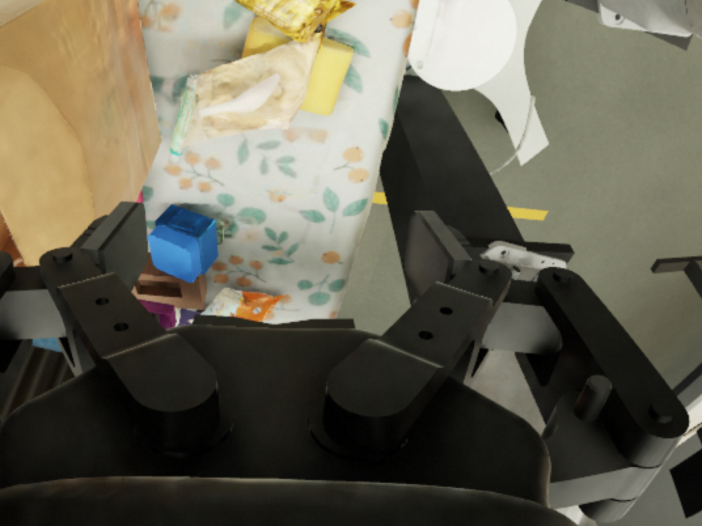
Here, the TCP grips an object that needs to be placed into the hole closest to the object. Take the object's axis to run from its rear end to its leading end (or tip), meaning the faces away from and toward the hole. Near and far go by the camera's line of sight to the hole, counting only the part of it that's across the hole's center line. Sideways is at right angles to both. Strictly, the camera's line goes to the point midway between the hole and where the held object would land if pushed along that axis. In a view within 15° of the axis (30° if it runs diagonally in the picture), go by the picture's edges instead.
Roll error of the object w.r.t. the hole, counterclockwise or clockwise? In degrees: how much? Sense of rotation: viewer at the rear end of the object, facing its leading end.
0 deg

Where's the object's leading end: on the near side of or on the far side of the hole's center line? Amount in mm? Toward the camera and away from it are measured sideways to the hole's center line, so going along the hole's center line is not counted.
Can't tell exactly from this view: probably between 3.0 mm to the near side and 10.0 mm to the far side. A closer look or another angle would help.

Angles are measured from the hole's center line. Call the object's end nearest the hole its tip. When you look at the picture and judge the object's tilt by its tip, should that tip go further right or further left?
The tip should go further left.

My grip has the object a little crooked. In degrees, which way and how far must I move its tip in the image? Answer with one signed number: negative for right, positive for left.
8°

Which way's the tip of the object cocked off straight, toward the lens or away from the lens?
Away

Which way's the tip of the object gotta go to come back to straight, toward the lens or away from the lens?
Toward

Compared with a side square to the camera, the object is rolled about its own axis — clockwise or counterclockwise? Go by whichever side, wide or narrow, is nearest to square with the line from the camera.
Counterclockwise
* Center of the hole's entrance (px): (157, 288)
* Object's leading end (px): (152, 309)
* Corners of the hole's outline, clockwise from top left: (132, 279), (179, 282), (182, 297), (137, 294)
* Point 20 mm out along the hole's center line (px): (154, 300)
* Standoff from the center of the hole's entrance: 35.6 mm
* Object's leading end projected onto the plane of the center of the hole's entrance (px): (157, 288)
